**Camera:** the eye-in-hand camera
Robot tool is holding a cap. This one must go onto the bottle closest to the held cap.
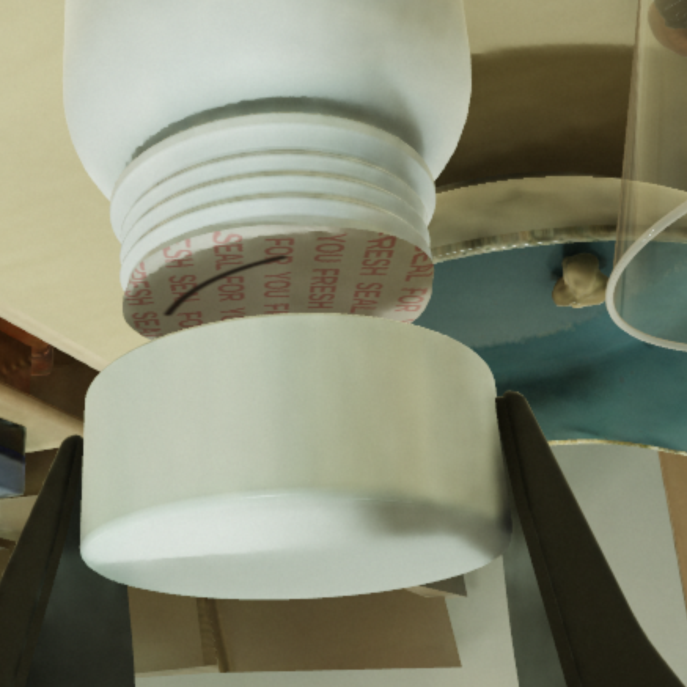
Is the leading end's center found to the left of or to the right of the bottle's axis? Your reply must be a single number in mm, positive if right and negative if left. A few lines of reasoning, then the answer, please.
Leading end at (288, 407), bottle at (280, 306)
Gap along the axis ≈ 13.0 mm
Pushed straight on, it lands at (282, 300)
Its miss has a component of 3.0 px right
Scale that way ≈ 8.63 px/mm
Offset = 3.0 / 8.63 = 0.3 mm
Answer: 0.3
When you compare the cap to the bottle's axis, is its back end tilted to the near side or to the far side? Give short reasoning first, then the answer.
If it were straight, the cap would be seen about 72° from end-on
It's seen about 67° from end-on
Its back end leans 72 - 67 = 5° to the near side, so its leading end points to the far side
Answer: near side
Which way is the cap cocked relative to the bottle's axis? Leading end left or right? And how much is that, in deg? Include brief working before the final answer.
Leading end at (288, 407)
10 mm back along its center line: (292, 494)
If it were straight, that would be at (293, 496)
The difference has a component of 0.4 px left
At about 9.4 px/mm, that's 0.4 / 9.4 = 0.0 mm
Its back end leans asin(0.0 / 10) = 0° that way
Answer: 0°
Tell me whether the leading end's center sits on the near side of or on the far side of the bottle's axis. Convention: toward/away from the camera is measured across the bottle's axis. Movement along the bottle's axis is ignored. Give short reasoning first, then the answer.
Leading end at (288, 407), bottle at (280, 306)
Gap along the axis ≈ 13.0 mm
Pushed straight on, it lands at (282, 300)
Its miss has a component of 6.0 px to the near side
Scale that way ≈ 3.57 px/mm
Offset = 6.0 / 3.57 = 1.7 mm
Answer: near side
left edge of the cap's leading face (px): (90, 417)
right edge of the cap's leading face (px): (491, 398)
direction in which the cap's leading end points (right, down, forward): [-0.03, -0.92, 0.40]
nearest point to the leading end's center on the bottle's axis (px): (285, 412)
